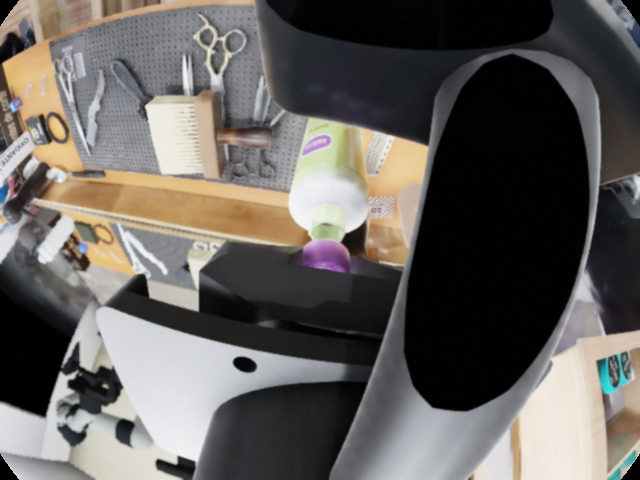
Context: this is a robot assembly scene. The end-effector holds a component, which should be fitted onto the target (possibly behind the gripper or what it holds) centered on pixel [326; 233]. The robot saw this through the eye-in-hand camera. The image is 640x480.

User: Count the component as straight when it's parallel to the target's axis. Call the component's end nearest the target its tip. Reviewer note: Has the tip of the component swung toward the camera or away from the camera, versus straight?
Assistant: The tip has swung 7° away from the camera.

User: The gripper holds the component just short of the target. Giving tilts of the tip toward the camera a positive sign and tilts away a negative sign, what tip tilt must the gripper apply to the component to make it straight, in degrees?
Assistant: +7°
